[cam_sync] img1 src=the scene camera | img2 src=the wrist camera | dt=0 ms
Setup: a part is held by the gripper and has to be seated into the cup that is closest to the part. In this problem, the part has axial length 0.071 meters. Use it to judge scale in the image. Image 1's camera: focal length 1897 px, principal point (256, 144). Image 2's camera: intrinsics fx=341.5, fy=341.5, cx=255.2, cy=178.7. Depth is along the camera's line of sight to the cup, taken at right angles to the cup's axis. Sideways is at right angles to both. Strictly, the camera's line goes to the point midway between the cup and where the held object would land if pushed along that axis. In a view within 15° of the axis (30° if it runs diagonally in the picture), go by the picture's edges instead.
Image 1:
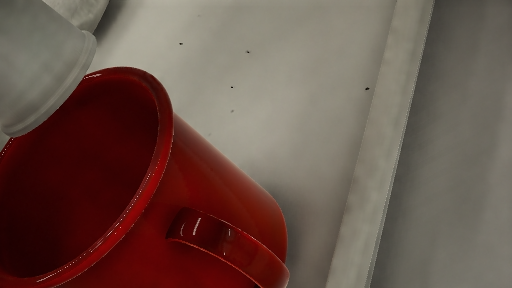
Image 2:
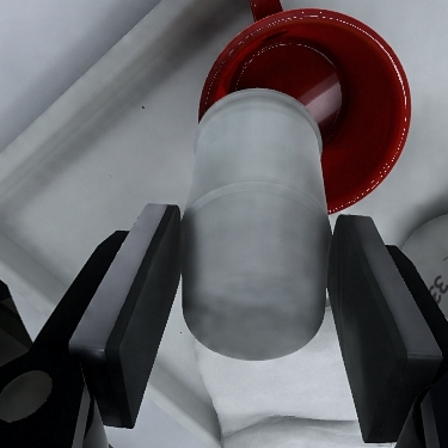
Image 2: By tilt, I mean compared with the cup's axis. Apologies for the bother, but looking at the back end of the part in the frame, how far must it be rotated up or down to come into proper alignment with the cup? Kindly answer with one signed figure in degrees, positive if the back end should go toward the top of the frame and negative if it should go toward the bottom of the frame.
+14°
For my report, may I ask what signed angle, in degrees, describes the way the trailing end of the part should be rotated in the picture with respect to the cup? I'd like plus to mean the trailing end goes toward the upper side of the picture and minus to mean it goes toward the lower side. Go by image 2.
+14°
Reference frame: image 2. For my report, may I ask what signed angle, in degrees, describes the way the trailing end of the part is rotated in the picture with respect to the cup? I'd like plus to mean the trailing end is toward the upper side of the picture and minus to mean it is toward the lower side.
-14°
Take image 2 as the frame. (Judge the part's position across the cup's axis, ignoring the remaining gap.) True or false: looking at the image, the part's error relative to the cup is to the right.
False
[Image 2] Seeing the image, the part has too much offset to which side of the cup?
The left
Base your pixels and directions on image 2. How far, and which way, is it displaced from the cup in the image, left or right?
20.3 mm left
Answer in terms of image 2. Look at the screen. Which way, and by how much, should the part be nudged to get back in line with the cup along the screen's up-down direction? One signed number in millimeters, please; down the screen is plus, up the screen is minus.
-3.2 mm
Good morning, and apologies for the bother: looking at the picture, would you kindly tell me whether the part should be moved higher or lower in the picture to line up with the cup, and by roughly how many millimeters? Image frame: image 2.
Higher, by 3.2 mm
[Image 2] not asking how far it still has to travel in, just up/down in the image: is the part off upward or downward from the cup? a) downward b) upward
a
